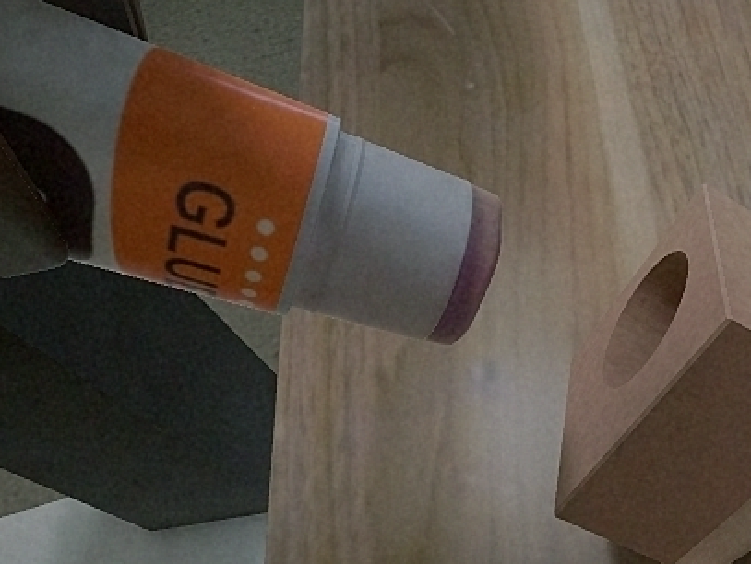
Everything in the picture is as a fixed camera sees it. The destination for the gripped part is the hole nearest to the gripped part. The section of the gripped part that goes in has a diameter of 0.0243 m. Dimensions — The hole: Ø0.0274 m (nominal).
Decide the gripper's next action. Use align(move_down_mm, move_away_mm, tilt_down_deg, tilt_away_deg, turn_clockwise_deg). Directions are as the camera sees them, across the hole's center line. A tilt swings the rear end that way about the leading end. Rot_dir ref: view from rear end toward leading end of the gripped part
align(-5.7, 13.0, -9, 10, 0)
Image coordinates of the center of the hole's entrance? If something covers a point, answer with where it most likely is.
(642, 319)
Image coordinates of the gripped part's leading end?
(478, 272)
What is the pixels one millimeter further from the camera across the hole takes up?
1.8
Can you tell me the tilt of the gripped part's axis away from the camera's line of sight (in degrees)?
75
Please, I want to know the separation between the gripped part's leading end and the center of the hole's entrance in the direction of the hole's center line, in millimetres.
30.6
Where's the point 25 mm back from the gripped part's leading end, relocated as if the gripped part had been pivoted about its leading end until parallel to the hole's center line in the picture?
(317, 188)
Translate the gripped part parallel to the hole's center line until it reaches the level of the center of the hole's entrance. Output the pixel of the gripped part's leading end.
(649, 361)
